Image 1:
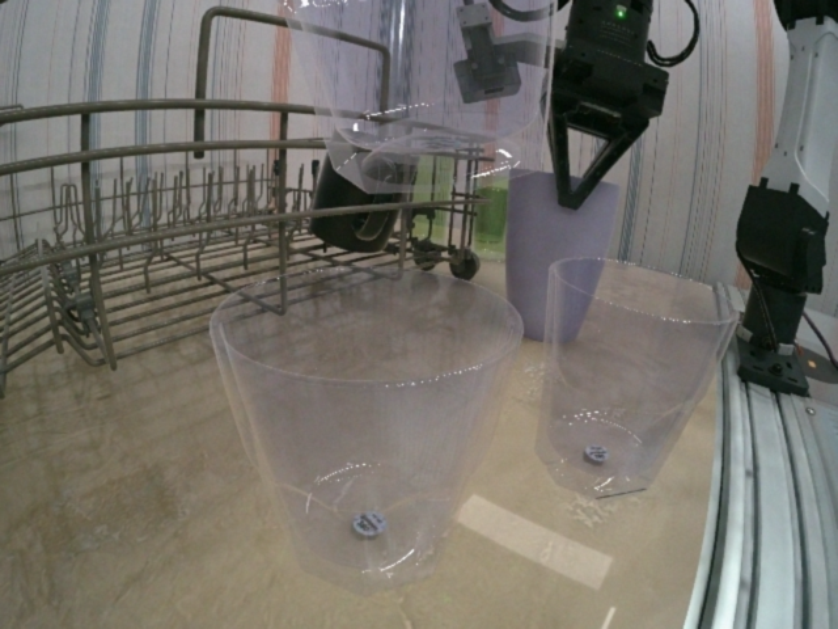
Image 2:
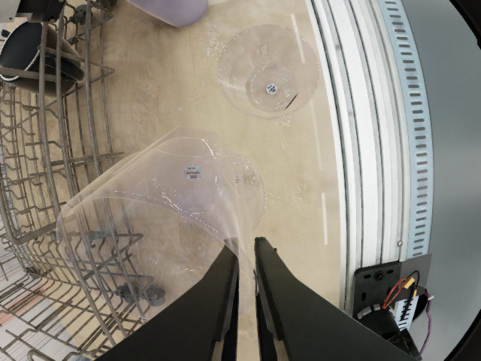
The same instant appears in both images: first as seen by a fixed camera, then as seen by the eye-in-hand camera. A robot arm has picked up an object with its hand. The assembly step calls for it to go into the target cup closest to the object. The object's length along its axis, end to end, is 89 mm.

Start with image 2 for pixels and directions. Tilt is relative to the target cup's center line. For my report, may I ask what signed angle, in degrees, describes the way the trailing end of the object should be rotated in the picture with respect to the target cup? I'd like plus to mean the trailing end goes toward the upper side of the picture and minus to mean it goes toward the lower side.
+20°
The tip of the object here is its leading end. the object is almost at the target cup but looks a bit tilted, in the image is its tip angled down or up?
its tip is angled up.
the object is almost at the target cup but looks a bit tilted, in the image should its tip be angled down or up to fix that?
its tip should be angled down.
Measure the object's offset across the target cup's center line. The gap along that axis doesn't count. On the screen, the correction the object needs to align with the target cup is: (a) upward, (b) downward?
(b) downward
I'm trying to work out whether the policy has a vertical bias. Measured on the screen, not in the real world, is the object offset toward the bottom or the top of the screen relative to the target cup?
Top
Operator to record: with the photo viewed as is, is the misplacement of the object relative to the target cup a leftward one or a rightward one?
Leftward
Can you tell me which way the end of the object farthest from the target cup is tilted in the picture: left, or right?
Right
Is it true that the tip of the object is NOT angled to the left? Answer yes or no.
no
